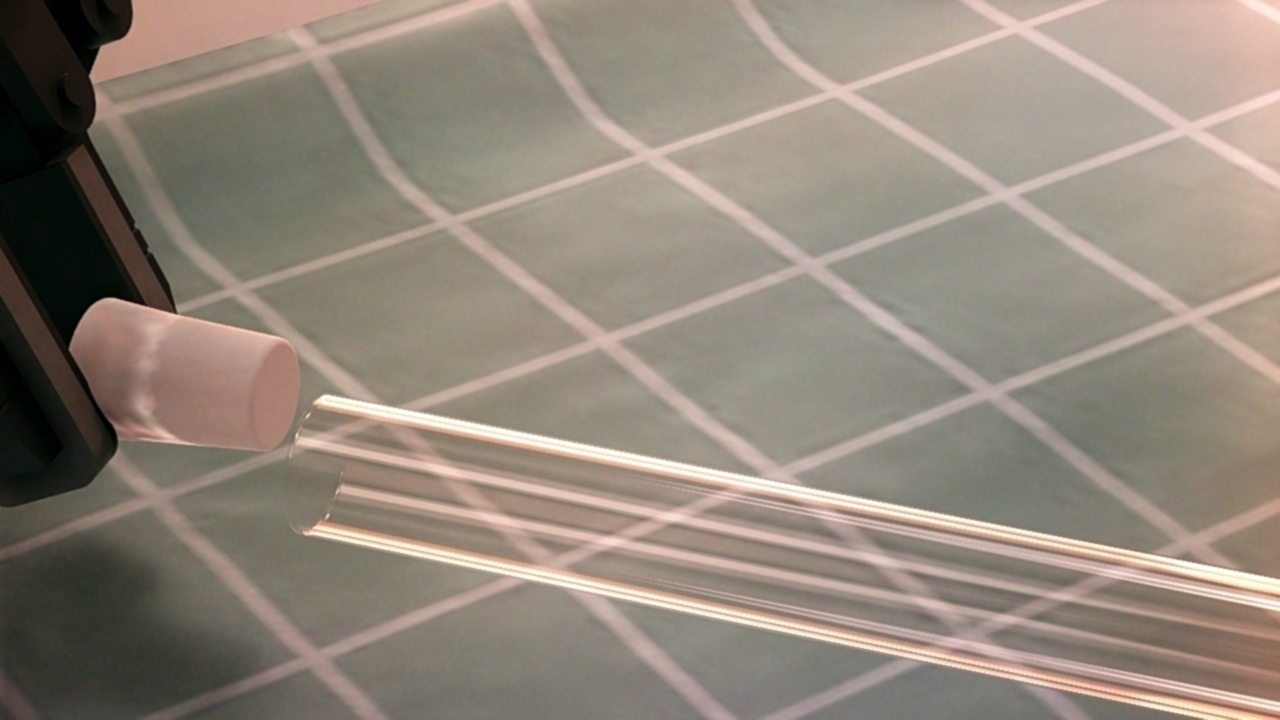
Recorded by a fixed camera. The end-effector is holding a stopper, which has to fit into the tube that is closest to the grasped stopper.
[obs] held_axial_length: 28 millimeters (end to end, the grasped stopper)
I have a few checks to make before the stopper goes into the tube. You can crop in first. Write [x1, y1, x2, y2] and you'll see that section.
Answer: [100, 200, 500, 600]
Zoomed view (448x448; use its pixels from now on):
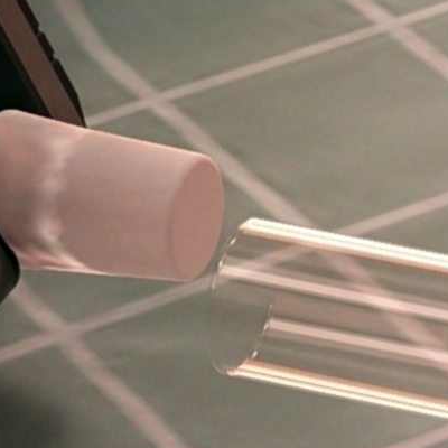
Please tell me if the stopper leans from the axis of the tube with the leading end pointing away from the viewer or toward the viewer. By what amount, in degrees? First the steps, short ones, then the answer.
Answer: Leading end at x=198, y=218
20 mm back along its center line: x=53, y=196
If it were straight, that would be at x=53, y=190
The difference has a component of 0.8 px away from the viewer
At about 3.5 px/mm, that's 0.8 / 3.5 = 0.2 mm
Its tail end leans asin(0.2 / 20) = 1° that way, so its leading end points toward the viewer
Answer: toward, 1 degree
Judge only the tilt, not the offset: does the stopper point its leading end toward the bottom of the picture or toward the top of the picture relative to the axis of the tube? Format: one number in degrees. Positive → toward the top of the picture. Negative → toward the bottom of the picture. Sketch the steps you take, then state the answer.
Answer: Leading end at x=198, y=218
20 mm back along its center line: x=53, y=196
If it were straight, that would be at x=53, y=190
The difference has a component of 5.8 px toward the bottom of the picture
At about 8.03 px/mm, that's 5.8 / 8.03 = 0.7 mm
Its tail end leans asin(0.7 / 20) = 2° that way, so its leading end points toward the top of the picture
Answer: 2
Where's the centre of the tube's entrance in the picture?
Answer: x=239, y=295
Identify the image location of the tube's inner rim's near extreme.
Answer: x=210, y=290
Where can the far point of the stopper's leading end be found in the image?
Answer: x=224, y=224
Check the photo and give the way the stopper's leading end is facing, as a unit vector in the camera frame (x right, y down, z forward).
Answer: [0.93, 0.14, -0.33]
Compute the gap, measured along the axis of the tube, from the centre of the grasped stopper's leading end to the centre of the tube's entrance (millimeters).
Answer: 7.0 mm
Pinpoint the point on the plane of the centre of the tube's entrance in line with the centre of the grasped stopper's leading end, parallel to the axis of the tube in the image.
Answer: x=249, y=228
